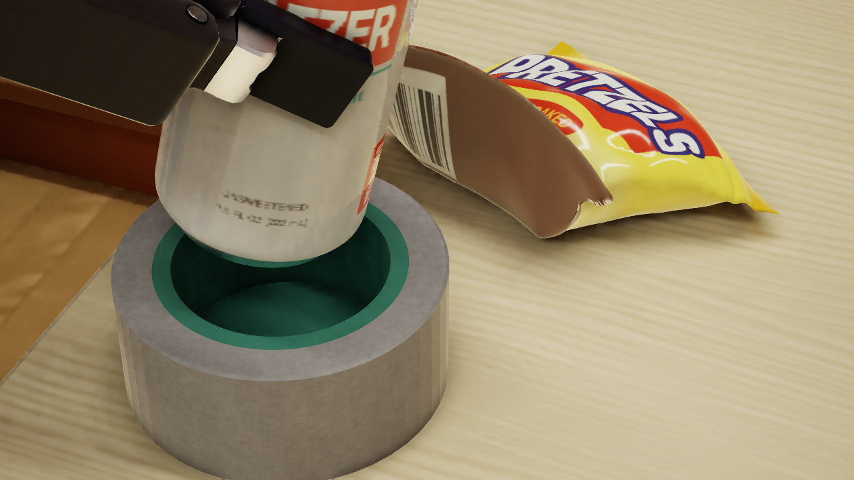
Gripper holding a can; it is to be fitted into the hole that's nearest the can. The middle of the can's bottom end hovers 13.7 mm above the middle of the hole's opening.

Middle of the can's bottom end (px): (256, 213)
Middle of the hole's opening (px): (280, 262)
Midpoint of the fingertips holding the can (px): (361, 26)
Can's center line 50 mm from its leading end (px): (287, 64)
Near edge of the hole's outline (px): (286, 336)
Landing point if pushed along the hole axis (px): (259, 251)

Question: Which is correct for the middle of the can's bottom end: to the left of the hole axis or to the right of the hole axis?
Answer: Left

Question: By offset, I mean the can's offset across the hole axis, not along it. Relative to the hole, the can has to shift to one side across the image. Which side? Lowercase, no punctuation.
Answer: right

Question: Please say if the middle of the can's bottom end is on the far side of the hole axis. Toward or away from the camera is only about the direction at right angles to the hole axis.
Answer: Yes

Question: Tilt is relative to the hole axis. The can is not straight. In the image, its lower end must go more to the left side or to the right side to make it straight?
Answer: right

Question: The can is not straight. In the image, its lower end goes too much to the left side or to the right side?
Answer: left
